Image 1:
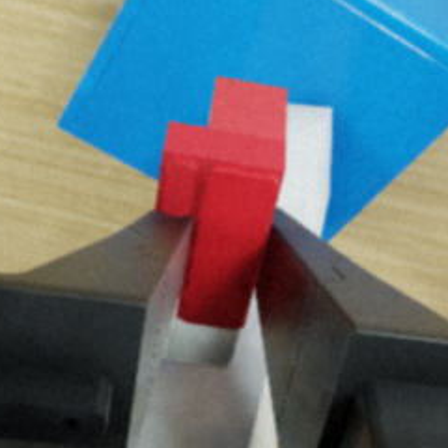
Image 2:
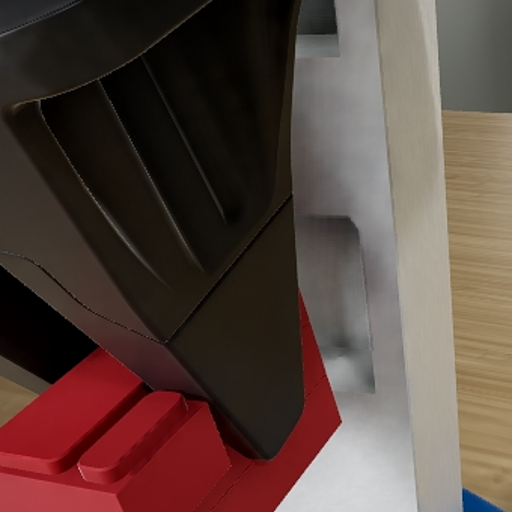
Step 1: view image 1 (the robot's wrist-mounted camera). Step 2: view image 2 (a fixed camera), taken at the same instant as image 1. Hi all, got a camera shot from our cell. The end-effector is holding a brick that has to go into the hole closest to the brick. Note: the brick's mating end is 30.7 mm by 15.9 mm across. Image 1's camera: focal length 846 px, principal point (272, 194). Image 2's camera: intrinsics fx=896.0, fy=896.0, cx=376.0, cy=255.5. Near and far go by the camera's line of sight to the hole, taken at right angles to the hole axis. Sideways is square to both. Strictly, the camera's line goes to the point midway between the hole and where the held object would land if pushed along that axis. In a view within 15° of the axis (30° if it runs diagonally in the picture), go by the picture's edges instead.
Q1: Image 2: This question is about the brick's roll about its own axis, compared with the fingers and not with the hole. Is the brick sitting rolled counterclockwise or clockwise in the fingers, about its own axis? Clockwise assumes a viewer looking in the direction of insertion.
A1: clockwise
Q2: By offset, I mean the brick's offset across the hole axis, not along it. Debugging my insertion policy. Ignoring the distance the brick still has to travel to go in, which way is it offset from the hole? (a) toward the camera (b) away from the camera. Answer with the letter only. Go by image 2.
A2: b
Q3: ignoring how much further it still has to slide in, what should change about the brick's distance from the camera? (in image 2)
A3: make it closer
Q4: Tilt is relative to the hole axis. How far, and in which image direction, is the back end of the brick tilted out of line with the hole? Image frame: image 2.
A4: 9° to the left
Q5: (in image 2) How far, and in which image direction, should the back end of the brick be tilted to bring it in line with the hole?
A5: 9° to the right
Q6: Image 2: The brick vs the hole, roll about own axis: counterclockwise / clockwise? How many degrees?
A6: counterclockwise, 9°
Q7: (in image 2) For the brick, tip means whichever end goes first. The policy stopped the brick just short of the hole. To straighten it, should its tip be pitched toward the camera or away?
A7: Its tip should be pitched away from the camera.
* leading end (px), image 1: (214, 281)
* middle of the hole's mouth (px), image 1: (207, 308)
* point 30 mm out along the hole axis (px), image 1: (198, 220)
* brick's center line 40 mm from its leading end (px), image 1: (242, 152)
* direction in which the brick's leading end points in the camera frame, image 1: [-0.19, 0.74, 0.64]
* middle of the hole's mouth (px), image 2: (312, 306)
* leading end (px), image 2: (275, 339)
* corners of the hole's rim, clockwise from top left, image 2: (243, 212), (357, 216), (376, 394), (272, 385)
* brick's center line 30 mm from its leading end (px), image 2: (155, 464)
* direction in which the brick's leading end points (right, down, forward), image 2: [0.44, -0.48, 0.76]
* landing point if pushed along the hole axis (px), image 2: (297, 305)
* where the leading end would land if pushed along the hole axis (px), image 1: (217, 310)
